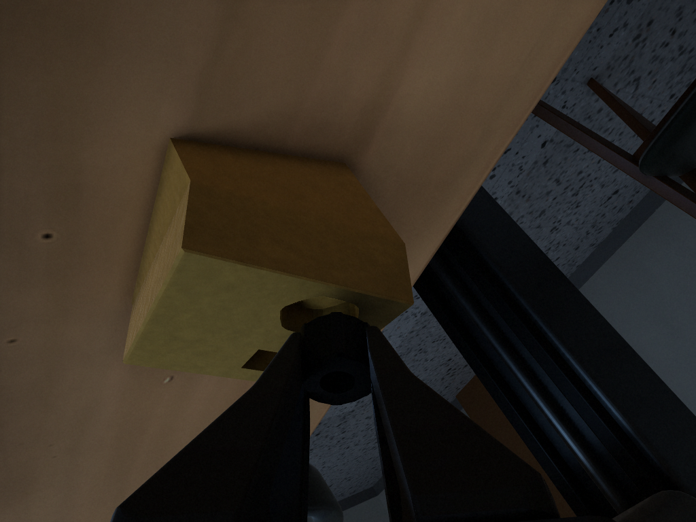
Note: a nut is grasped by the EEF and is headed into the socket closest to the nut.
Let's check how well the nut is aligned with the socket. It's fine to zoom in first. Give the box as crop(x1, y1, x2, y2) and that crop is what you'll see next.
crop(260, 260, 440, 440)
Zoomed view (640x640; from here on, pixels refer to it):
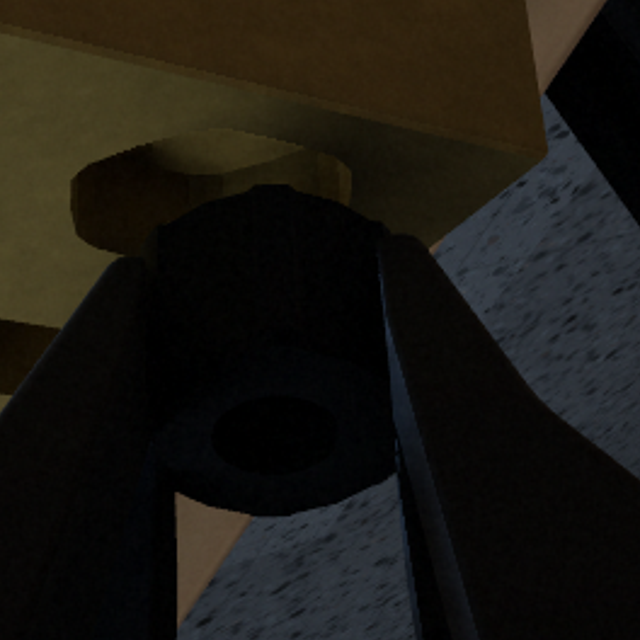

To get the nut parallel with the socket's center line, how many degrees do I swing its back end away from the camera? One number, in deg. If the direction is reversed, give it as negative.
+16

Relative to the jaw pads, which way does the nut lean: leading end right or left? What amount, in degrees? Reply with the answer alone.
0°

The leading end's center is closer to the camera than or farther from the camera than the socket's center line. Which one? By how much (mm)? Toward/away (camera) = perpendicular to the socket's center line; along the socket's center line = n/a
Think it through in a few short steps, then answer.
Leading end at [268, 271], socket at [211, 204]
Gap along the axis ≈ 8.0 mm
Pushed straight in, it lands at [263, 181]
Its miss has a component of 19.4 px closer to the camera
Scale that way ≈ 5.77 px/mm
Offset = 19.4 / 5.77 = 3.4 mm
Answer: 3.4 mm closer
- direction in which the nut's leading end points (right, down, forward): [-0.05, -0.65, 0.76]
